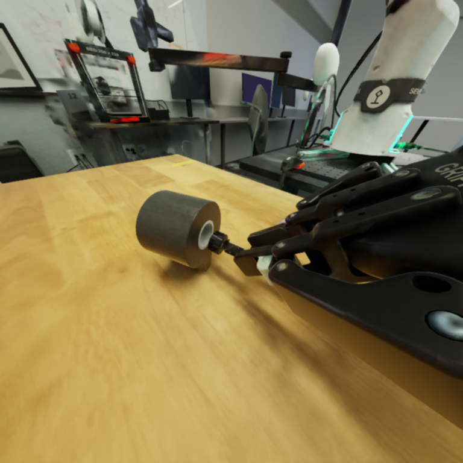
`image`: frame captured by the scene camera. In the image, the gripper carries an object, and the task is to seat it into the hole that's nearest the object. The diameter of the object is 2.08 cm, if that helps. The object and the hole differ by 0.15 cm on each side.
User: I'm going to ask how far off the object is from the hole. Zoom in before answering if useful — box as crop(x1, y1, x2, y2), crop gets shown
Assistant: crop(170, 180, 270, 280)
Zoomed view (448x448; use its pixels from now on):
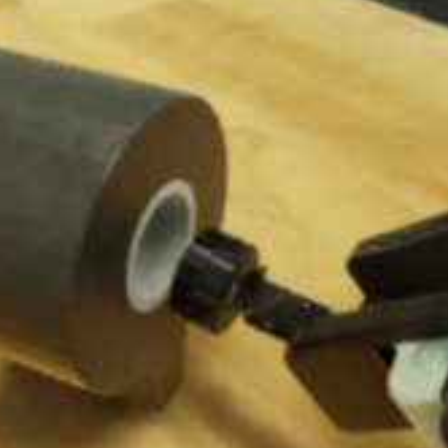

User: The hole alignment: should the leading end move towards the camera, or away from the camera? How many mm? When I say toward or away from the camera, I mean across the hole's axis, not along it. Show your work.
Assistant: Leading end at x=193, y=270, hole at x=163, y=246
Gap along the axis ≈ 6.0 mm
Pushed straight in, it lands at x=169, y=263
Its miss has a component of 10.8 px away from the camera
Scale that way ≈ 1.86 px/mm
Offset = 10.8 / 1.86 = 5.8 mm
Answer: 5.8 mm towards

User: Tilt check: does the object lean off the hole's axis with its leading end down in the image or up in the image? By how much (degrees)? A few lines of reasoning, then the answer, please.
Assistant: Leading end at x=193, y=270
20 mm back along its center line: x=273, y=307
If it were straight, that would be at x=277, y=297
The difference has a component of 10.0 px down in the image
At about 4.77 px/mm, that's 10.0 / 4.77 = 2.1 mm
Its back end leans asin(2.1 / 20) = 6° that way, so its leading end points up in the image
Answer: 6 degrees up

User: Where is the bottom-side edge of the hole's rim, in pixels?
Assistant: x=146, y=300

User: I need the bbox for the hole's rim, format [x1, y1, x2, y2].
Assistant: [134, 192, 190, 300]

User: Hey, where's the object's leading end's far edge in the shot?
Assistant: x=209, y=275

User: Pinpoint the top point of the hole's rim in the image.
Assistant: x=181, y=193

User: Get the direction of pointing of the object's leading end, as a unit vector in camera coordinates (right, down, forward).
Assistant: [-0.88, -0.36, 0.29]
